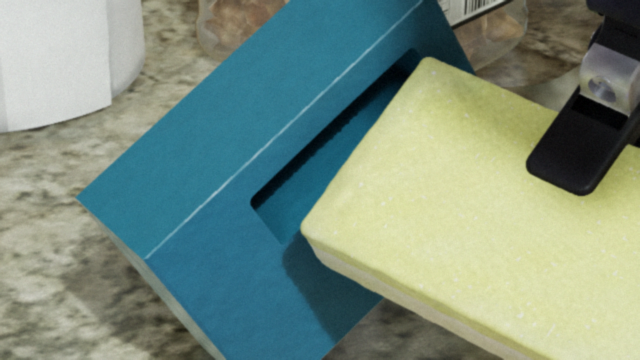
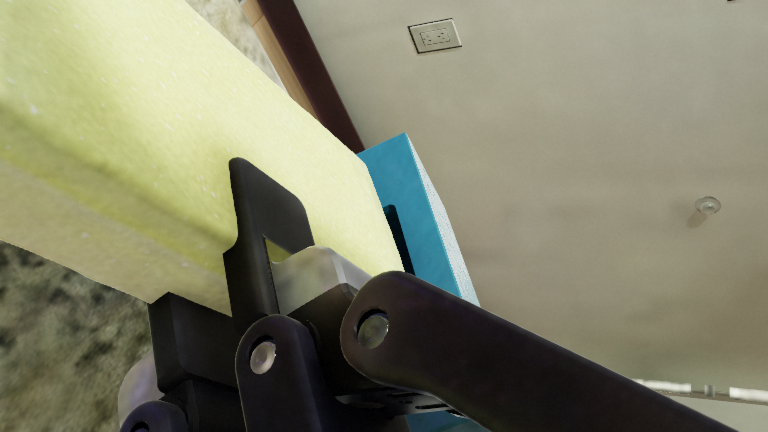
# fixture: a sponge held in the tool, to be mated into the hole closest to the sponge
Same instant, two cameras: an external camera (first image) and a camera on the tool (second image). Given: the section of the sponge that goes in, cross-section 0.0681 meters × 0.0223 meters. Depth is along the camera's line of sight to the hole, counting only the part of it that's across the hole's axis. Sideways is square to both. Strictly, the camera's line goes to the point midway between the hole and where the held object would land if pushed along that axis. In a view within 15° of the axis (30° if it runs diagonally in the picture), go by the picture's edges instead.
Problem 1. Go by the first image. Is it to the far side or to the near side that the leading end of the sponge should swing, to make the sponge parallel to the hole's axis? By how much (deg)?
far side, 13°

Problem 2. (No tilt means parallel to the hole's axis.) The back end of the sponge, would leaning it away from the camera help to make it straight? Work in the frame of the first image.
No

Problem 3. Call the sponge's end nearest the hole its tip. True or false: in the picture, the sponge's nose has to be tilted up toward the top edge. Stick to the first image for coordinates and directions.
True

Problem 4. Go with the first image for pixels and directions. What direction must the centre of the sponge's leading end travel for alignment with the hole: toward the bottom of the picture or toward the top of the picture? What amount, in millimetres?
down, 1 mm

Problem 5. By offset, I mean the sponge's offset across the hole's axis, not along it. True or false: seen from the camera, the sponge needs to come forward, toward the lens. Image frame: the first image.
False

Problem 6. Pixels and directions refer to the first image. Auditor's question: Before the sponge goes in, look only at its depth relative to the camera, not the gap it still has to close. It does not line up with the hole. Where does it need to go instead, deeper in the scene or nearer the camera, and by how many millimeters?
Deeper in the scene, 1 mm
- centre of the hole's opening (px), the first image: [347, 145]
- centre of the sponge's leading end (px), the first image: [370, 156]
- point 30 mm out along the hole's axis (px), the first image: [407, 187]
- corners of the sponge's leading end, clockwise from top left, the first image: [423, 51], [440, 92], [316, 260], [294, 224]
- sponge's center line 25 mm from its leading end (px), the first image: [437, 187]
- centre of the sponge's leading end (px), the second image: [367, 270]
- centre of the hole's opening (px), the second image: [379, 293]
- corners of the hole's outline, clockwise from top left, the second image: [330, 231], [395, 202], [443, 376], [358, 410]
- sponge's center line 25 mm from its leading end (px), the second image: [315, 233]
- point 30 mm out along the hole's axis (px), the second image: [333, 227]
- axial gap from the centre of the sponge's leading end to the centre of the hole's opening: 11 mm
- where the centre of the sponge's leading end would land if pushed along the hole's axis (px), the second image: [384, 294]
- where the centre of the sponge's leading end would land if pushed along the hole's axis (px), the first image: [347, 140]
